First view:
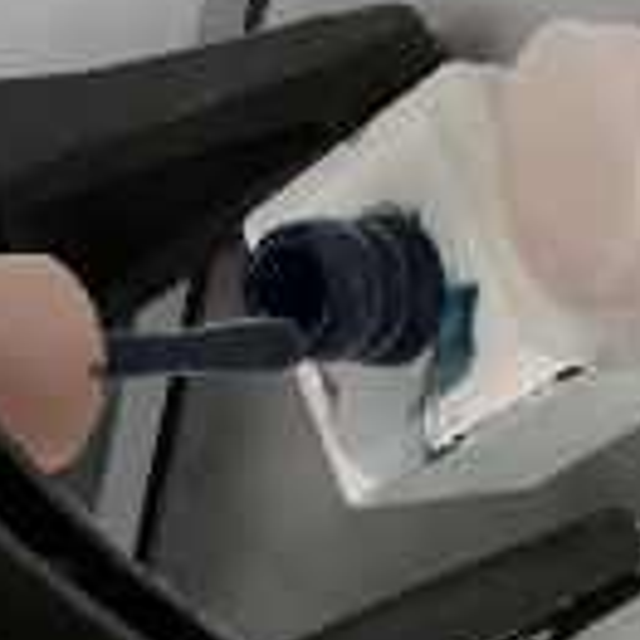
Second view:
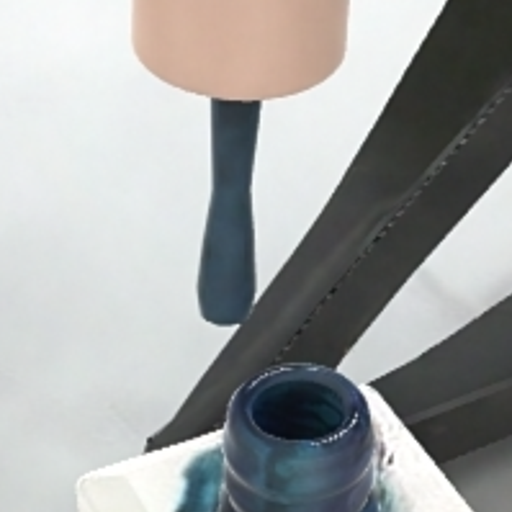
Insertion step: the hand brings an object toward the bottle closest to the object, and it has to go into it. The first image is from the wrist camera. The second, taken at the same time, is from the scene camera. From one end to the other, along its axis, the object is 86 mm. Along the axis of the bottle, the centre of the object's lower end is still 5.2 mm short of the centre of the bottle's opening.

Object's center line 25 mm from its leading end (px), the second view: (238, 45)
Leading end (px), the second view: (224, 319)
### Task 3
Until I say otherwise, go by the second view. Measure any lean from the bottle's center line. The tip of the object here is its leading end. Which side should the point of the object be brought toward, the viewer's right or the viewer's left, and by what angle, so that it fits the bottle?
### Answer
The viewer's right, 4°
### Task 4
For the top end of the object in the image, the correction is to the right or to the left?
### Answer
left
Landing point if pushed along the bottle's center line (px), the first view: (340, 343)
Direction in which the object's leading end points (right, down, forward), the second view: [-0.06, 0.80, 0.60]
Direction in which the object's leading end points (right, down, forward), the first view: [0.76, -0.09, 0.65]
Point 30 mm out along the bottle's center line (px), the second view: (299, 82)
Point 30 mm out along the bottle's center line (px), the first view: (0, 295)
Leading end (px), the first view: (296, 345)
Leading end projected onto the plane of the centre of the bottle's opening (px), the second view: (225, 369)
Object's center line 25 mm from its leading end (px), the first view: (40, 362)
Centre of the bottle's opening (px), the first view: (285, 290)
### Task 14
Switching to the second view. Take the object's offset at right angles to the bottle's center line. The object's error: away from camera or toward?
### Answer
Away from the camera.
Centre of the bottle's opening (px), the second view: (298, 404)
